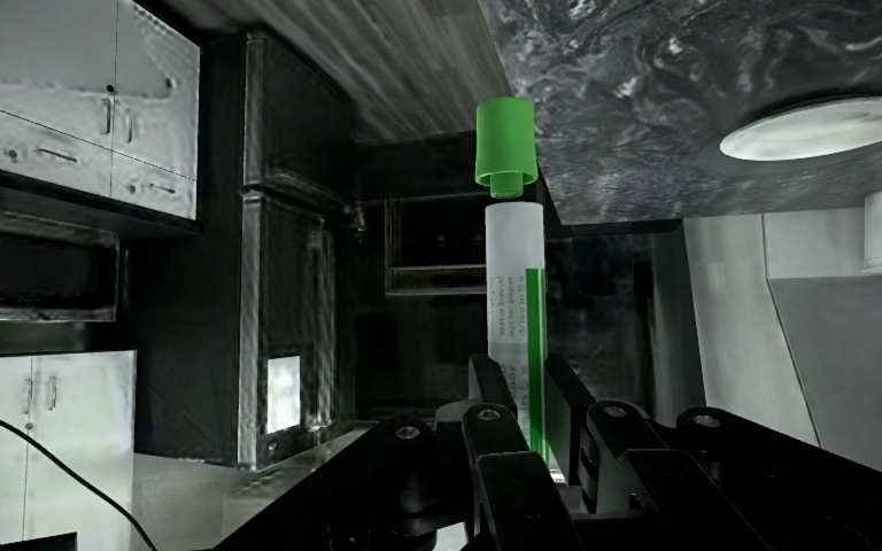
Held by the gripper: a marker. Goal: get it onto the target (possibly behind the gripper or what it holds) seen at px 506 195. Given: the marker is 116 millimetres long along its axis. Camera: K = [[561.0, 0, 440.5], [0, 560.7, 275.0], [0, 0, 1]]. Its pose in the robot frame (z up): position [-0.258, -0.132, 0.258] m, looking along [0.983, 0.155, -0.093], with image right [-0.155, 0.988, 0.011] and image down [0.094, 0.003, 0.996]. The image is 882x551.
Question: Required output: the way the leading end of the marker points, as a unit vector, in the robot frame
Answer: [-0.06, -0.02, -1.00]
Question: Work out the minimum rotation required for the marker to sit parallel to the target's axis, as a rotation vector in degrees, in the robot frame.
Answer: [1, -3, 0]
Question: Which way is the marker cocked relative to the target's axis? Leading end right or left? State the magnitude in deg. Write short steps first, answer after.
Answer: Leading end at (513,205)
50 mm back along its center line: (518,374)
If it were straight, that would be at (517,376)
The difference has a component of 0.4 px right
At about 3.46 px/mm, that's 0.4 / 3.46 = 0.1 mm
Its tail end leans asin(0.1 / 50) = 0° that way
=> 0 degrees
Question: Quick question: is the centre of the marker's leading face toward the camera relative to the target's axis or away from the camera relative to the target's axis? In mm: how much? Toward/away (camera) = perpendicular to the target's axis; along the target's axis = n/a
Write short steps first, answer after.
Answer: Leading end at (513,205), target at (506,195)
Gap along the axis ≈ 3.3 mm
Pushed straight on, it lands at (513,195)
Its miss has a component of 0.1 px toward the camera
Scale that way ≈ 0.78 px/mm
Offset = 0.1 / 0.78 = 0.1 mm
=> Toward, 0.1 mm
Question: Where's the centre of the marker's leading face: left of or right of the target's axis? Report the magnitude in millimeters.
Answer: Right, 2.0 mm
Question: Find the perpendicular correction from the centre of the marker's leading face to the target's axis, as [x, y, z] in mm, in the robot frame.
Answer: [0.7, -1.9, 0.0]
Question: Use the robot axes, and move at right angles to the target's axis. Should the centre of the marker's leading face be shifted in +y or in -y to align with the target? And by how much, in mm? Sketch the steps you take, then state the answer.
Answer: Move right ≈ -2.0 mm, along [-0.28, 0.96, 0.00]
Move away from the camera ≈ 0.1 mm, along [0.96, 0.28, 0.00]
y: -2.0 × 0.96 + 0.1 × 0.28 = -1.9 mm
=> -y, 1.9 mm
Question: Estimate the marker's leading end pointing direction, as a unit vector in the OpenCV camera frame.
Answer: [-0.02, -1.00, 0.03]
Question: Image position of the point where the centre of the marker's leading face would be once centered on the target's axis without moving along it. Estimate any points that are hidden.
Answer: (506,206)
